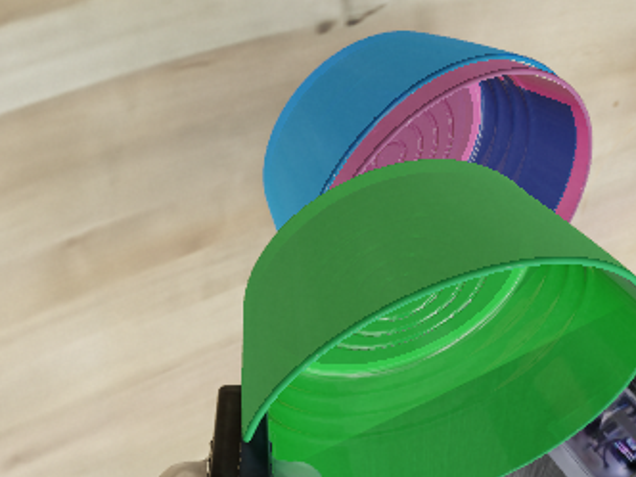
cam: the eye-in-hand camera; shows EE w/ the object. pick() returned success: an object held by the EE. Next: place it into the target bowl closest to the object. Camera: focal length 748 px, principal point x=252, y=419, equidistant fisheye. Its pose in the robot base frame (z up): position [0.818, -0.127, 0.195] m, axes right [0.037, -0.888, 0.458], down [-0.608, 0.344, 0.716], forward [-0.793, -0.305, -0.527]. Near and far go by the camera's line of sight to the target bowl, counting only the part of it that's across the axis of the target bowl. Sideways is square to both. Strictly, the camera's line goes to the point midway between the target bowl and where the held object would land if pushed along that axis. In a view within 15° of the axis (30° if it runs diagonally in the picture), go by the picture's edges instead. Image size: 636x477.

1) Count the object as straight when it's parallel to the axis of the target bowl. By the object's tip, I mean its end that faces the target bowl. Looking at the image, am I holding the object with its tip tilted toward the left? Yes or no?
No
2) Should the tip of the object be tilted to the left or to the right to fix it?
The tip should be tilted to the left.
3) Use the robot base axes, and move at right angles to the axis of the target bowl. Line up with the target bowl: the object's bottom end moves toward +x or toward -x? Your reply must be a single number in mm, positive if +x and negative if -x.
-1.6
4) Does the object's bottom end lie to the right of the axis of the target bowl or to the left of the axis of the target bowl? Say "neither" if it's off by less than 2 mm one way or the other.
left
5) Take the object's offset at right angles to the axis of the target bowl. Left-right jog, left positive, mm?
-26.7 mm
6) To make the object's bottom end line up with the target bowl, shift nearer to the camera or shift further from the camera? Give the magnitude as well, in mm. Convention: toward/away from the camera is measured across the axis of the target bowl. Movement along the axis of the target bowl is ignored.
27.4 mm further
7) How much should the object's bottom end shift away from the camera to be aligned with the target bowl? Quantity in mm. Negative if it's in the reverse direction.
27.4
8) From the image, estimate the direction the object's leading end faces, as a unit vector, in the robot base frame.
[0.10, -0.23, -0.97]
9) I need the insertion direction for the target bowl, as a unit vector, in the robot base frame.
[0.00, 0.00, -1.00]
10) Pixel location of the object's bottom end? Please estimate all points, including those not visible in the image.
x=395, y=276
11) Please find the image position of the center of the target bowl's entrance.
x=466, y=228
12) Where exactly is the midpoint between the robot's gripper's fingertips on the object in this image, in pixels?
x=243, y=410
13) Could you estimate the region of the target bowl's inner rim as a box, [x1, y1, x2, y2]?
[317, 76, 590, 356]
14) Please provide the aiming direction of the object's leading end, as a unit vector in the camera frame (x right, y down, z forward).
[-0.24, -0.83, 0.50]
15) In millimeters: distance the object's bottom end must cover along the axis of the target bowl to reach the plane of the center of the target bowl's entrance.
11.9 mm
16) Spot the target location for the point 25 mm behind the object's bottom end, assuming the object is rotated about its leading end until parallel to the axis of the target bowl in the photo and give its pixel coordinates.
x=445, y=331
